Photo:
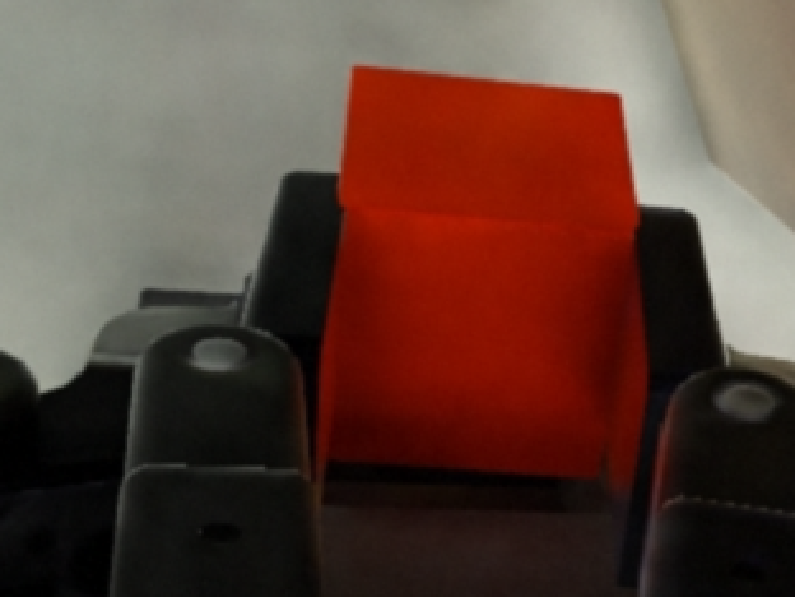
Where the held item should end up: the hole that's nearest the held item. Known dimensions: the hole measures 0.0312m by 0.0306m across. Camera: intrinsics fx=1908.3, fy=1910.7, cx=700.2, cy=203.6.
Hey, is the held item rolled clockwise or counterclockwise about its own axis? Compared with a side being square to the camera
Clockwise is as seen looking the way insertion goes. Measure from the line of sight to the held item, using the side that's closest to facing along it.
counterclockwise
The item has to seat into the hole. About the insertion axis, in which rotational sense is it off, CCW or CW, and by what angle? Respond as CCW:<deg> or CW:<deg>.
CW:4
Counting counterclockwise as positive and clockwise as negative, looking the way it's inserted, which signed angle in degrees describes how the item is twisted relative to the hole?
-4°
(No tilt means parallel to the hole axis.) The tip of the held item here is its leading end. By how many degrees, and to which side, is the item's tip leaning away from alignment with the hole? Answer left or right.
2 degrees, left
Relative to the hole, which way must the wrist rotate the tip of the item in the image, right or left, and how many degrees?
Right, 2 degrees
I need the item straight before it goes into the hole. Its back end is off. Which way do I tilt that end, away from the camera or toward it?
Away from the camera.
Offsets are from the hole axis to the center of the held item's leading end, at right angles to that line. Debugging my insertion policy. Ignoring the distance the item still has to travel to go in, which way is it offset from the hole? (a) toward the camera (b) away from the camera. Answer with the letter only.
a
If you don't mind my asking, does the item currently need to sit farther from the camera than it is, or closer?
farther
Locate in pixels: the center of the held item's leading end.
(458, 384)
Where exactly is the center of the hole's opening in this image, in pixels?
(453, 453)
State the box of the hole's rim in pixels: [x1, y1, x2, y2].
[307, 397, 614, 514]
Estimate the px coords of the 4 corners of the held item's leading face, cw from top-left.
(330, 296), (582, 318), (598, 481), (313, 461)
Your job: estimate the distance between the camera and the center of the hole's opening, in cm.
21.4 cm
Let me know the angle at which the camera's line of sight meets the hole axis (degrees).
69
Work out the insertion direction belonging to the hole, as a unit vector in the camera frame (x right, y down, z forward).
[-0.13, 0.97, 0.23]
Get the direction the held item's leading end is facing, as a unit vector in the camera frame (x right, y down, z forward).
[-0.18, 0.85, 0.49]
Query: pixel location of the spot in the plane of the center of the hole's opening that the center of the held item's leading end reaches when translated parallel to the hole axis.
(449, 462)
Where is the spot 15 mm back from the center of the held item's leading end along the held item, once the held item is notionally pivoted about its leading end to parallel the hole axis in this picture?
(472, 250)
